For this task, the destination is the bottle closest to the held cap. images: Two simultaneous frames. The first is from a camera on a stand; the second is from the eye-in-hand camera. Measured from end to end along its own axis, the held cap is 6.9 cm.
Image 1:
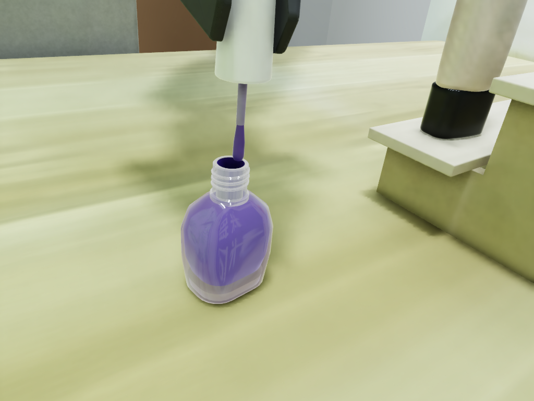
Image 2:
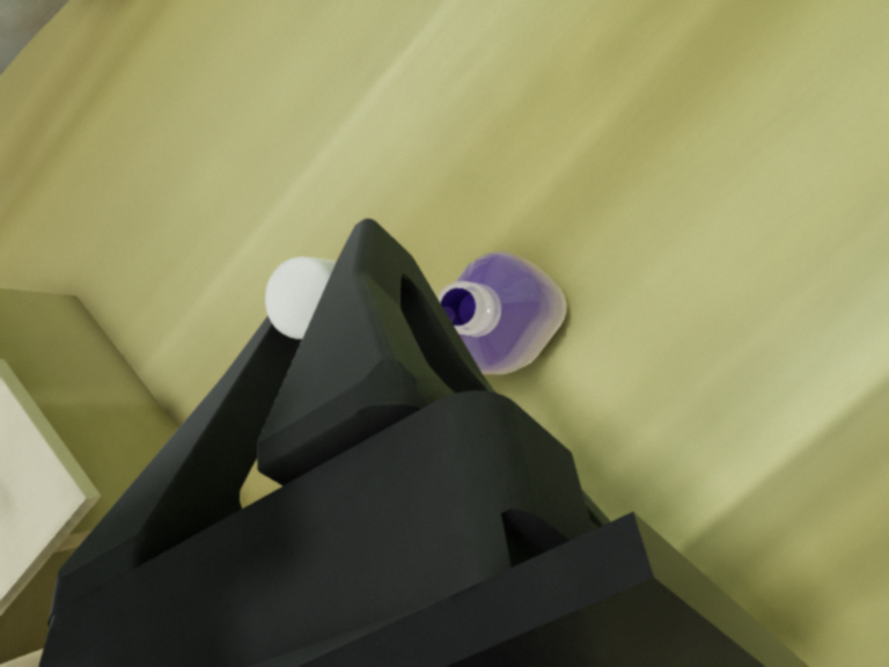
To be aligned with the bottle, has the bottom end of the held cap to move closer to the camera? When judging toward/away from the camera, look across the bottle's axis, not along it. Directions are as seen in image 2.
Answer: yes

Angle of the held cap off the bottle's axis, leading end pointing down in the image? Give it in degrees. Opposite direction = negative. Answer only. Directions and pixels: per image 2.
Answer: -1

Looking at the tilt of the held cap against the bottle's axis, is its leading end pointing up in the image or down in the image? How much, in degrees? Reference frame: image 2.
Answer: up, 1°

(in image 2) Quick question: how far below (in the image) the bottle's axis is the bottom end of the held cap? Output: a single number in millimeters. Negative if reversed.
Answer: 2.5

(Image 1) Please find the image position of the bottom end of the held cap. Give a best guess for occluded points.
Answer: [238, 159]

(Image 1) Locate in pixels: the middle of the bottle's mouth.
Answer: [230, 162]

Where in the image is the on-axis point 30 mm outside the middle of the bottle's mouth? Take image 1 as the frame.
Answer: [235, 71]

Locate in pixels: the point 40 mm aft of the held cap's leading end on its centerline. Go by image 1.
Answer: [245, 33]

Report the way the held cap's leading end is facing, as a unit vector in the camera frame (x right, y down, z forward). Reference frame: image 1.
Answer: [-0.09, 0.87, 0.49]

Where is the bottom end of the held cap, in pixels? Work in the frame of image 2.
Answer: [449, 315]

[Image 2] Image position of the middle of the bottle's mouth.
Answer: [457, 306]

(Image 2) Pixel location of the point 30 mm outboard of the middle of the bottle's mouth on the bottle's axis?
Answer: [405, 297]

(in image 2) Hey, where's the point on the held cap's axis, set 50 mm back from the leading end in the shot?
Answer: [350, 303]

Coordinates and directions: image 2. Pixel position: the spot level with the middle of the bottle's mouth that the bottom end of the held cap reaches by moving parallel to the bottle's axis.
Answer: [450, 315]

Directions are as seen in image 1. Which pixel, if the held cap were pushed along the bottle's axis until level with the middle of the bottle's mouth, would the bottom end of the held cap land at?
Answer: [237, 160]

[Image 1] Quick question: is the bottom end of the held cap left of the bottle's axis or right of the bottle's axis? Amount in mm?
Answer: right, 2.3 mm

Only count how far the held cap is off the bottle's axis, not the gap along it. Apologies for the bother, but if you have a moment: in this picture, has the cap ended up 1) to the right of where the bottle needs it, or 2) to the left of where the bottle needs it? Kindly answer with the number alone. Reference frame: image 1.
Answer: 1

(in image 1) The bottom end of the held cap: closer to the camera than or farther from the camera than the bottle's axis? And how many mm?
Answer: farther, 1.7 mm

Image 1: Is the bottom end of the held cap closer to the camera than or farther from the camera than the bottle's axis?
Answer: farther
